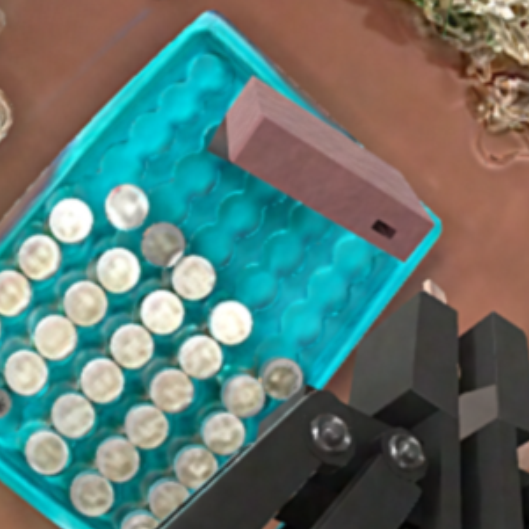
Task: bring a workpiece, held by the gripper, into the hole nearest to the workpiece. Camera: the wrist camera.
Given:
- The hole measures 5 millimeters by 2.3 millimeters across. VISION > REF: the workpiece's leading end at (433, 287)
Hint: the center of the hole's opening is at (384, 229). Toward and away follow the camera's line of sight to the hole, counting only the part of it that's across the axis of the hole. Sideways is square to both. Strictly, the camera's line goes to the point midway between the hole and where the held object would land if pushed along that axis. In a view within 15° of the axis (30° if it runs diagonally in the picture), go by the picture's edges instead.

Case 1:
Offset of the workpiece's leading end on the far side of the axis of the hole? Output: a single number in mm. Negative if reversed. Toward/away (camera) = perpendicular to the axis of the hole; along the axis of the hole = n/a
+2.7
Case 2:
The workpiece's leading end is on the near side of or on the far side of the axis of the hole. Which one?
Far side
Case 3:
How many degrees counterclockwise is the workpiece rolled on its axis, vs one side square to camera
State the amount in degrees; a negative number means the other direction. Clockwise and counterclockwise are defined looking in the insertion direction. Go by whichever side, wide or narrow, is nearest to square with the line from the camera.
+31
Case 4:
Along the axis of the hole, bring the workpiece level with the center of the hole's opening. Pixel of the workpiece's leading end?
(402, 233)
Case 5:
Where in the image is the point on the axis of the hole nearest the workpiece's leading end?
(412, 284)
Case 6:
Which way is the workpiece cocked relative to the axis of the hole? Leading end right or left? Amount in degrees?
Can't tell exactly from this view: somewhere between 3 degrees left and 33 degrees right. I'd look again from closer, or from another side.
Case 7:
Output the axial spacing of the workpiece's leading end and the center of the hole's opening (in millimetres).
20.0
